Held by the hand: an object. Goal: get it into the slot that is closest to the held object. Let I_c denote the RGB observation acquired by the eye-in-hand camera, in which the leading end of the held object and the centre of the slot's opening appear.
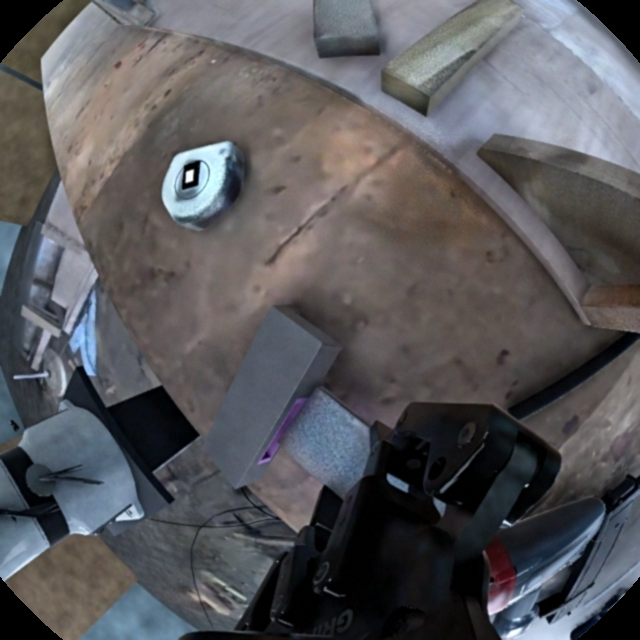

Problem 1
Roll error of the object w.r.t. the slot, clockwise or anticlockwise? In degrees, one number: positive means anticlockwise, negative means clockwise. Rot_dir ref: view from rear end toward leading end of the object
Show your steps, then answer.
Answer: Across its leading end, its midline runs from x=280, y=441 to x=318, y=384
Matched to the slot, that would run from x=281, y=440 to x=316, y=384
So it's rolled about 5° clockwise
Final answer: -5

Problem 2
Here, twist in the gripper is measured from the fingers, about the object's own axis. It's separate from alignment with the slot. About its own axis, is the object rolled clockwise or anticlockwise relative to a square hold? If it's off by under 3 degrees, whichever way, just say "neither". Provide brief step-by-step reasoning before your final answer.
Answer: Across its leading end, its midline runs from x=280, y=441 to x=318, y=384
Square in the fingers, that would run from x=280, y=441 to x=318, y=384
So it's rolled about 0°
Final answer: neither

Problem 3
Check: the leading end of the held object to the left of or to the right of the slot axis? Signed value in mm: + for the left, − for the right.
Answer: -15.9
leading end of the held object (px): x=298, y=414
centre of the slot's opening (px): x=281, y=433
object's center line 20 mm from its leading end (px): x=321, y=435
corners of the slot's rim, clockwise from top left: x=294, y=403, x=305, y=402, x=270, y=457, x=260, y=460

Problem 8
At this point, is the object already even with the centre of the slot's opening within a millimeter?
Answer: yes
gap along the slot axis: 0.2 mm
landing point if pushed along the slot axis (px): x=298, y=414
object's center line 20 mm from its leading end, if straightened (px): x=321, y=435
